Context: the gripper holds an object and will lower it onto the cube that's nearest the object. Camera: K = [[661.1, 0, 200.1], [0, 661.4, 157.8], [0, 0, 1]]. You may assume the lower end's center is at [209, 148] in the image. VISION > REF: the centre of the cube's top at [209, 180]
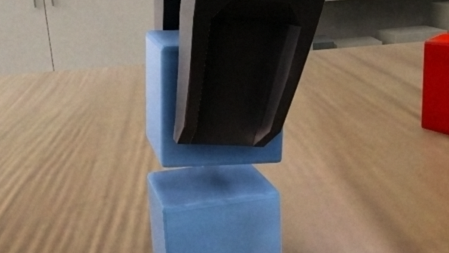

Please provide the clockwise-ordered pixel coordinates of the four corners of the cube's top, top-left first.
[146, 170], [248, 157], [281, 190], [161, 207]

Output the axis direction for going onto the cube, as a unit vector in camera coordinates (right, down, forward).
[0.08, 0.95, 0.29]

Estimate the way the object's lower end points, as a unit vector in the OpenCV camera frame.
[-0.02, 0.96, 0.28]

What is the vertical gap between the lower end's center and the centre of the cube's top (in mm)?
9.0 mm

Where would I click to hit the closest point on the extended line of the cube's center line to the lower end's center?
[206, 146]

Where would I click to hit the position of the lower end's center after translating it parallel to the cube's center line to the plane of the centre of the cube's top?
[212, 182]

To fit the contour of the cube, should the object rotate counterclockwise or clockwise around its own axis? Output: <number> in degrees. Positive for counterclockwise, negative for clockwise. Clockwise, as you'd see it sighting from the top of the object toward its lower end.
-0.6

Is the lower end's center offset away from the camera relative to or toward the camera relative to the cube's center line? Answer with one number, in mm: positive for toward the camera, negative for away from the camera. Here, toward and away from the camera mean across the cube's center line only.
2.0

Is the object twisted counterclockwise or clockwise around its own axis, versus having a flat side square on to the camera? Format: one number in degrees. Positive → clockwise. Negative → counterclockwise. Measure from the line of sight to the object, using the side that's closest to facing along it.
-13.1

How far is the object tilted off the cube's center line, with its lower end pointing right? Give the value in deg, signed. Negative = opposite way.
-5.3

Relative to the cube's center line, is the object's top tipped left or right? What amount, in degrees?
Right, 5.3°

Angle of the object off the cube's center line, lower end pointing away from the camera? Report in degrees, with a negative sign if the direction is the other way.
-0.4
